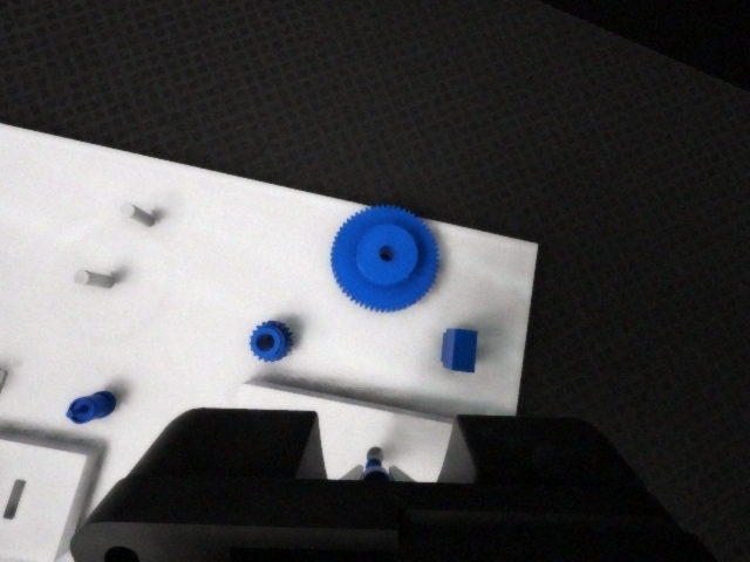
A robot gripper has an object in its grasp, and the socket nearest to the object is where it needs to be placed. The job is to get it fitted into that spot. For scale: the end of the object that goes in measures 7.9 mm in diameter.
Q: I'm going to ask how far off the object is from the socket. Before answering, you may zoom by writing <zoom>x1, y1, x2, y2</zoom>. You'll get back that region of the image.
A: <zoom>320, 410, 440, 530</zoom>
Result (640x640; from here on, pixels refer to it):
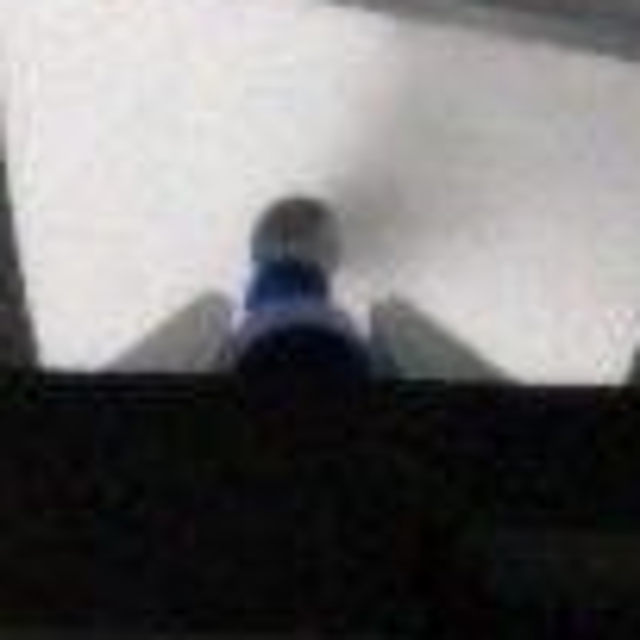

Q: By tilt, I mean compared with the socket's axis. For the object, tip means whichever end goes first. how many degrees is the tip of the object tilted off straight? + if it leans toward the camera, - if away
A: -6°

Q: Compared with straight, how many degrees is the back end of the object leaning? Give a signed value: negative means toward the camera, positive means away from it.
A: -6°
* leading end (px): (287, 303)
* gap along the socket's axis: 7.3 mm

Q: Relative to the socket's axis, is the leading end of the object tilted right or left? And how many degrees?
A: 0°

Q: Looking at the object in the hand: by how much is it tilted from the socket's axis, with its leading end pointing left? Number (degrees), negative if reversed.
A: 0
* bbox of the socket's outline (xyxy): [251, 196, 345, 296]
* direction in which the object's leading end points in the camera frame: [-0.05, 0.24, 0.97]
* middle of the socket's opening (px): (298, 246)
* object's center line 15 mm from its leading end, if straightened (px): (300, 376)

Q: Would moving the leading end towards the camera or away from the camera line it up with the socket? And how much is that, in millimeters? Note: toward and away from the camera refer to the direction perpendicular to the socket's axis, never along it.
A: towards, 2.0 mm
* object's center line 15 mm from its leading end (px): (295, 357)
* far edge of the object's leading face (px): (296, 350)
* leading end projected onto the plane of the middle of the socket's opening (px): (281, 272)
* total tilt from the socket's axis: 6°
